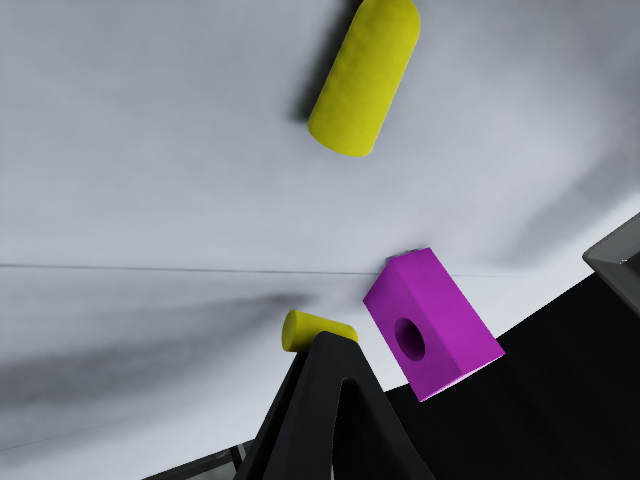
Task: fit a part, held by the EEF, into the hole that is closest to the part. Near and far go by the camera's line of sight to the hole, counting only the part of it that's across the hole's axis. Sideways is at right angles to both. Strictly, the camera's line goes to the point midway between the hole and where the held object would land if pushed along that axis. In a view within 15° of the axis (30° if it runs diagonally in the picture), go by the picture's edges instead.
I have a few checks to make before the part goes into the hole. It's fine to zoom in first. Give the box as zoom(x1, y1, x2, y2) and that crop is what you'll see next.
zoom(270, 230, 470, 430)
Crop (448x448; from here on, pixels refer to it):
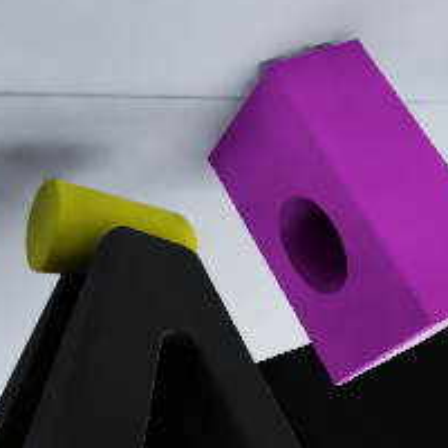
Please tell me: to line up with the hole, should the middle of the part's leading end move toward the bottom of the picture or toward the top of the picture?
Down
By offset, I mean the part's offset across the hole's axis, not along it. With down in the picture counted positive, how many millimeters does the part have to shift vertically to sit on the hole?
5.8 mm
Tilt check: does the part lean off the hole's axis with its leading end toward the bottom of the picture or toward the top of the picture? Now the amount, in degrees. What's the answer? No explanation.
26.4 degrees down
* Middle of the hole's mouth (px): (311, 245)
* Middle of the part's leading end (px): (193, 251)
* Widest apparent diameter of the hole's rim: 107 px
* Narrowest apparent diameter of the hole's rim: 56 px
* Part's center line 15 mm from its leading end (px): (103, 235)
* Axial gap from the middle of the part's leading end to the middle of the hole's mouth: 21.2 mm
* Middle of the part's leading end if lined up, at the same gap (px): (202, 291)
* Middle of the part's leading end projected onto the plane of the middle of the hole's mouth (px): (302, 207)
